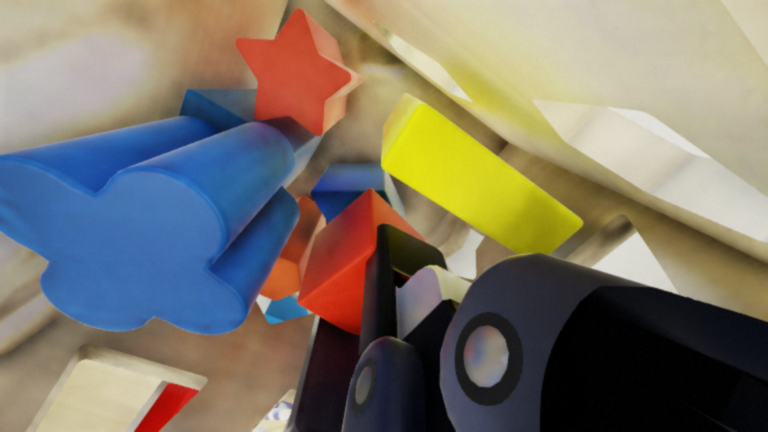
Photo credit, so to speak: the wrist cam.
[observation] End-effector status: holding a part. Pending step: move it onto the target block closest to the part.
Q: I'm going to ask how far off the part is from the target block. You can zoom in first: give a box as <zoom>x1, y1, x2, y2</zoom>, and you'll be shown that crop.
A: <zoom>250, 110, 470, 330</zoom>
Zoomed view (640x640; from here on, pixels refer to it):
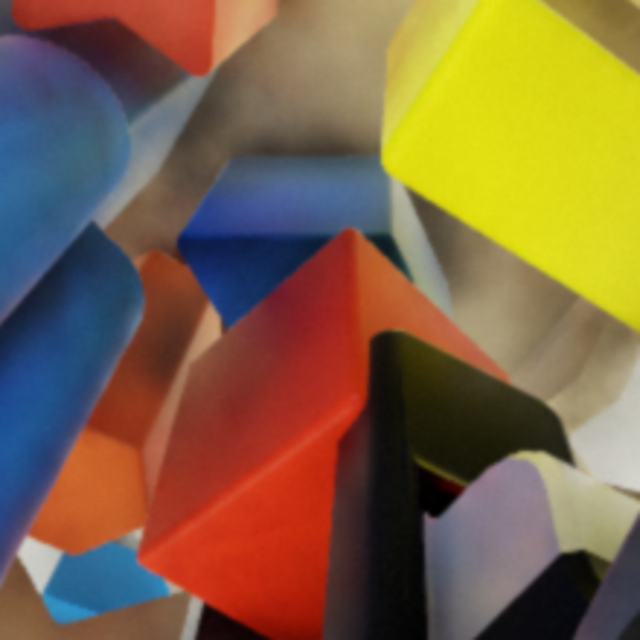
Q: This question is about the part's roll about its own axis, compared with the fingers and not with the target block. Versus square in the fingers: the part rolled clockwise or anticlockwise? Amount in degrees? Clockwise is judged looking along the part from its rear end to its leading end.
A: clockwise, 14°
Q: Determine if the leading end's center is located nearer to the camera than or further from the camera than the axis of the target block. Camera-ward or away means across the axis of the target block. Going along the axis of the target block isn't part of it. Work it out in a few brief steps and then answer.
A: Leading end at [350, 368], target block at [332, 325]
Gap along the axis ≈ 13.3 mm
Pushed straight on, it lands at [354, 320]
Its miss has a component of 7.9 px nearer to the camera
Scale that way ≈ 5.94 px/mm
Offset = 7.9 / 5.94 = 1.3 mm
So: nearer
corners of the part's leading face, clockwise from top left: [187, 363], [348, 218], [511, 374], [352, 490]
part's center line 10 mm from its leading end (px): [347, 416]
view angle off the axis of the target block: 29°
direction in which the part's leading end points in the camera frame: [-0.01, -0.49, 0.87]
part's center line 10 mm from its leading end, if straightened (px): [346, 414]
